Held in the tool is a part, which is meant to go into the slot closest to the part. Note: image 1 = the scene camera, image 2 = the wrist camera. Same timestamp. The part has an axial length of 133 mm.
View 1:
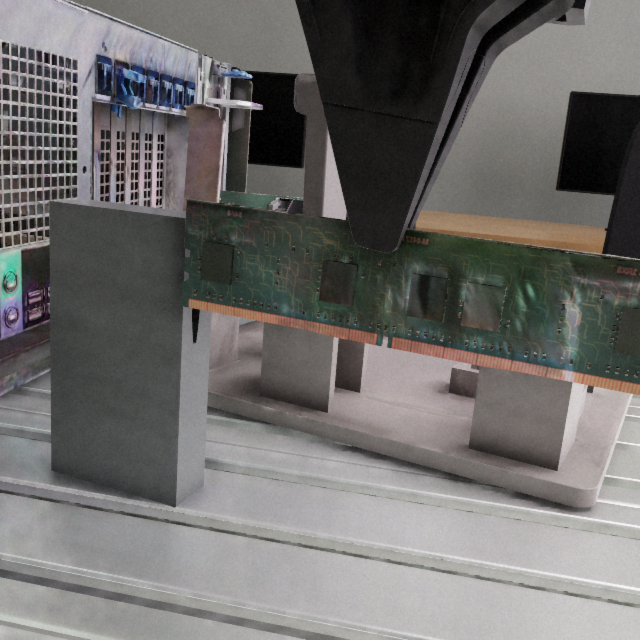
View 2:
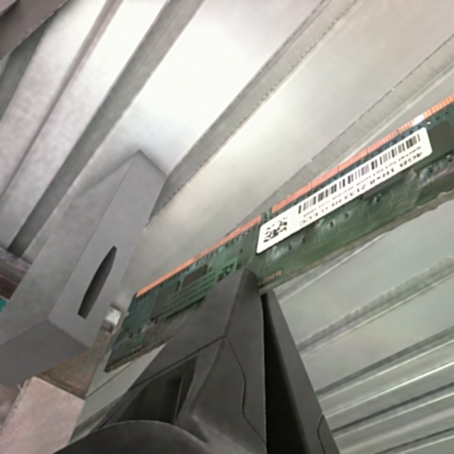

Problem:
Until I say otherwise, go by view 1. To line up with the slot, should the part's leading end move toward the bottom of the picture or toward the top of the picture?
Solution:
down
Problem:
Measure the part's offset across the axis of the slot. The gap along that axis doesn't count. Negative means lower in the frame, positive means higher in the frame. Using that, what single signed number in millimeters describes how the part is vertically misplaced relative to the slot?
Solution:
+11.1 mm
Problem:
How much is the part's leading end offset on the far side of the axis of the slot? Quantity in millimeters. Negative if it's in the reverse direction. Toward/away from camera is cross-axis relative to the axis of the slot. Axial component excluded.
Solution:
-15.7
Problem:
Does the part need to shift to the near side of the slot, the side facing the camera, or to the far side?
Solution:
far
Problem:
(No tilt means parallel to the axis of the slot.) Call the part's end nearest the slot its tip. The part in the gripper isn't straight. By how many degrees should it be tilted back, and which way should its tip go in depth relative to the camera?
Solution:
2°, tip away from the camera
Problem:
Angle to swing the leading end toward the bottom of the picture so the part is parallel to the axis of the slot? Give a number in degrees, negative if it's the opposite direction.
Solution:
+1
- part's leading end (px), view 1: (184, 253)
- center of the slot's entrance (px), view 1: (196, 293)
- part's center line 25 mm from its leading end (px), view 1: (264, 266)
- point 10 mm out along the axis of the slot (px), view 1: (225, 297)
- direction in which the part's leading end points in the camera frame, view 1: [-0.93, -0.17, 0.32]
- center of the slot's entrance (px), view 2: (99, 279)
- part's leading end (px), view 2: (121, 331)
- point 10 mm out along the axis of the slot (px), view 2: (117, 268)
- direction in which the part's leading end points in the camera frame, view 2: [-0.71, 0.45, 0.54]
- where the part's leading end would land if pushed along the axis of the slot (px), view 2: (114, 334)
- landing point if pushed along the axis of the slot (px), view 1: (174, 251)
